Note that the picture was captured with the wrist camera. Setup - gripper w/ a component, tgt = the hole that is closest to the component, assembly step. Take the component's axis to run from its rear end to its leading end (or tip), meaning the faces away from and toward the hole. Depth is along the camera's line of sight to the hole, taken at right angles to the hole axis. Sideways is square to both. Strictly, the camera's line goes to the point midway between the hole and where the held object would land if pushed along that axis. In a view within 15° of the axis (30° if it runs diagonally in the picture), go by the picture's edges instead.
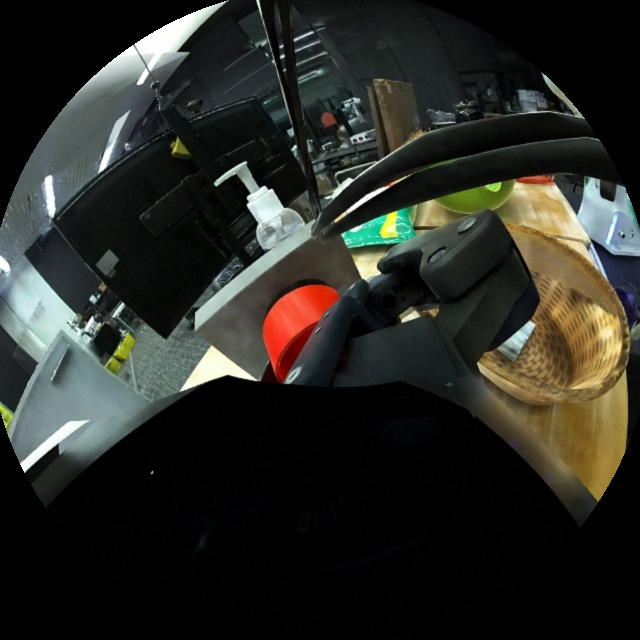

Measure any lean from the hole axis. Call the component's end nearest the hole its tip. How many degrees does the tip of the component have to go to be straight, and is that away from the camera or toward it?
6°, away from the camera
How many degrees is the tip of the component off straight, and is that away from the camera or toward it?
6°, toward the camera
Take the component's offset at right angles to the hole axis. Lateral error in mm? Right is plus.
-2 mm
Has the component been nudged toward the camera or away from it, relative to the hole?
Toward it
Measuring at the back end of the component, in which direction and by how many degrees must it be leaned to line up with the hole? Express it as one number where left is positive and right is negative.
-4°
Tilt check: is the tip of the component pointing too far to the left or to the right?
right
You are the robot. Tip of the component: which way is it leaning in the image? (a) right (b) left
a
